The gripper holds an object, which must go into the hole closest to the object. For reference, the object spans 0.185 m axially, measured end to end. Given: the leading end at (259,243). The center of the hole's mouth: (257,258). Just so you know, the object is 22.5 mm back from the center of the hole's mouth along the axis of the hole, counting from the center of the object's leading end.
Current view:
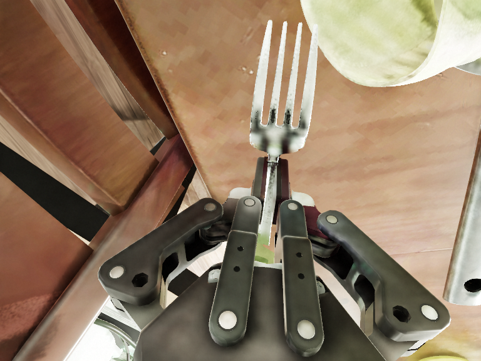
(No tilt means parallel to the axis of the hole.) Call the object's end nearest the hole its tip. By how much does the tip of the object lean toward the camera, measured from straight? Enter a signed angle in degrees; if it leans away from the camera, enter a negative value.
-15°
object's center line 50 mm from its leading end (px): (263,215)
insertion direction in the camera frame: [-0.04, 0.79, 0.62]
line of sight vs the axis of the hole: 37°
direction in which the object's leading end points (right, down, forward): [-0.01, 0.60, 0.80]
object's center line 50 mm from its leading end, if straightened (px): (264,202)
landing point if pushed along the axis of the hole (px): (257,258)
